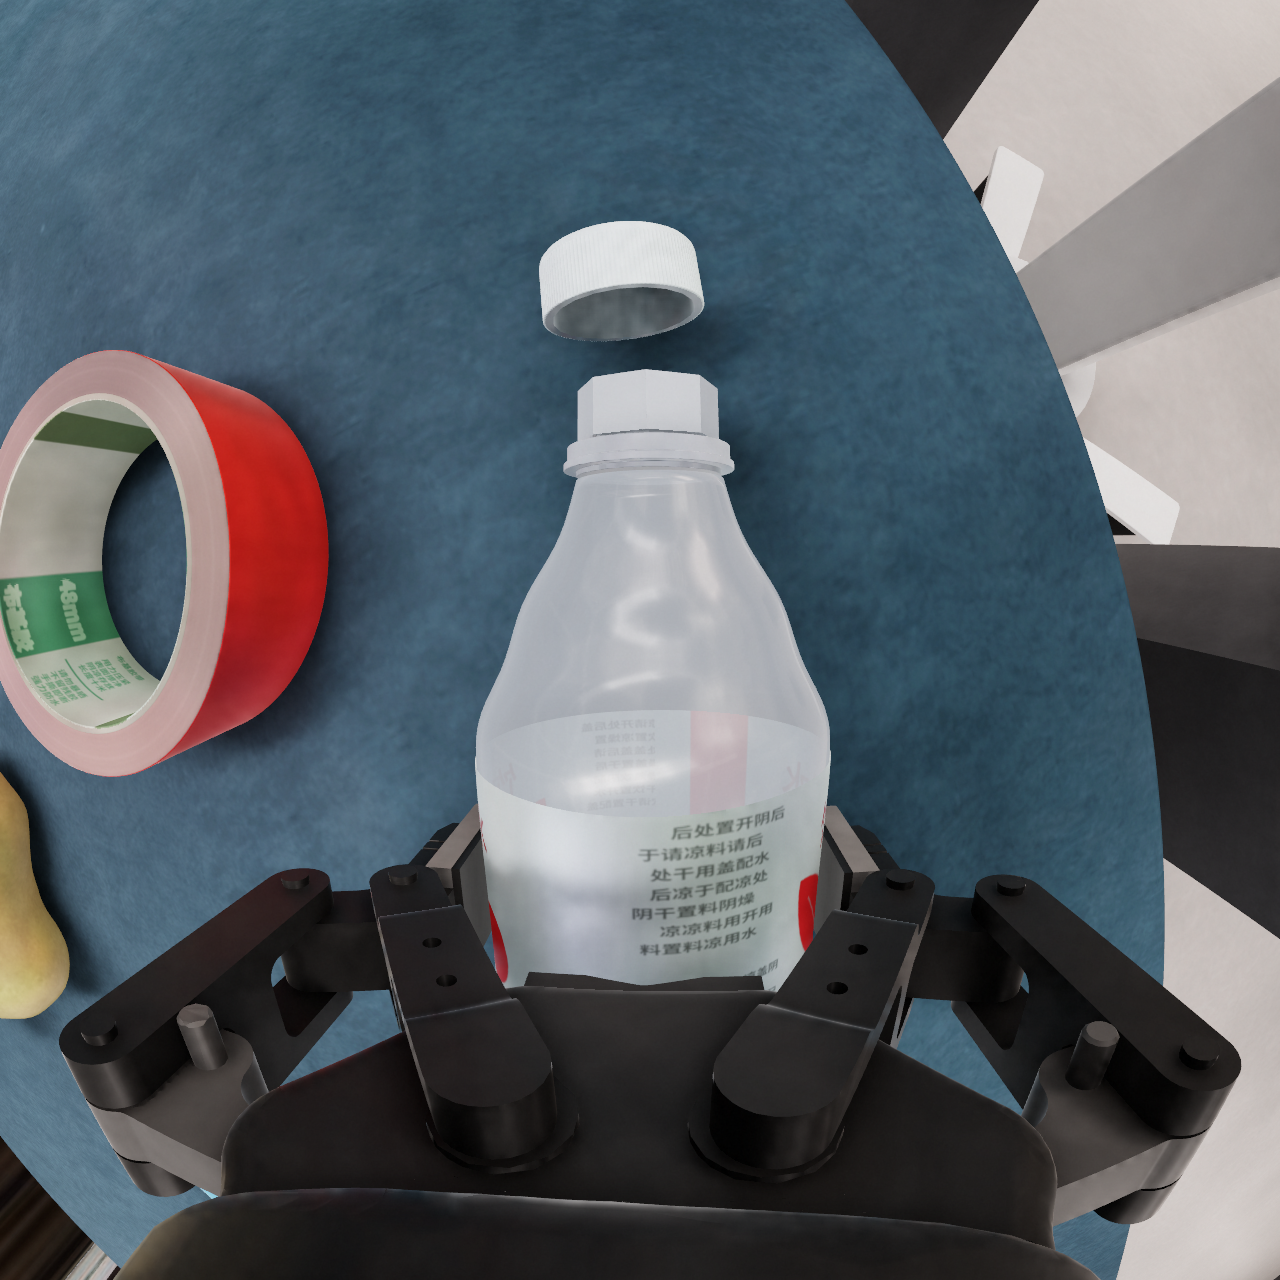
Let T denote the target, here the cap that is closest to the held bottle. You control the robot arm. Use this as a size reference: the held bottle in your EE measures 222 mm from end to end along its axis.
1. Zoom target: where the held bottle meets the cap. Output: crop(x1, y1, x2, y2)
crop(130, 140, 880, 890)
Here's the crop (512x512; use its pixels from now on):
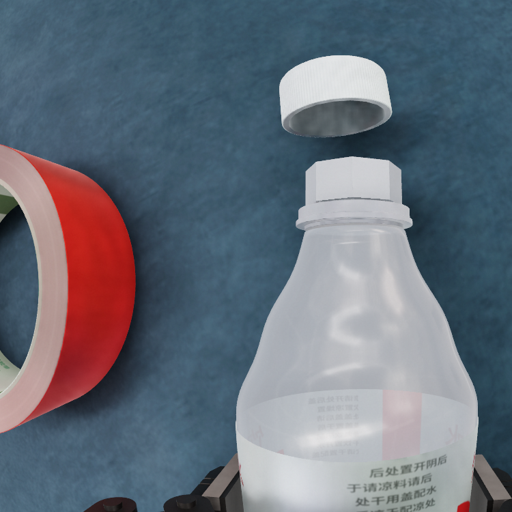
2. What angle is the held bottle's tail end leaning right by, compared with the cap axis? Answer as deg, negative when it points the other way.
-6
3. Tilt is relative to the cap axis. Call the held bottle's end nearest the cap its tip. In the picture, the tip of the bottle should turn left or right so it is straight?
left
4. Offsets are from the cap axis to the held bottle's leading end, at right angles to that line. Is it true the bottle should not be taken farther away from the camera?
No
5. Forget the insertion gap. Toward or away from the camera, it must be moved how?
Away from the camera
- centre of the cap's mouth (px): (337, 119)
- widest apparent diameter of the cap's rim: 97 px
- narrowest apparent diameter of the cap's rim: 33 px
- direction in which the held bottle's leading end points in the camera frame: [-0.01, -0.99, -0.12]
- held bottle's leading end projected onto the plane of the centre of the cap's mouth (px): (346, 116)
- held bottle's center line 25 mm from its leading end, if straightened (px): (363, 257)
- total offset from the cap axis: 3.3 mm
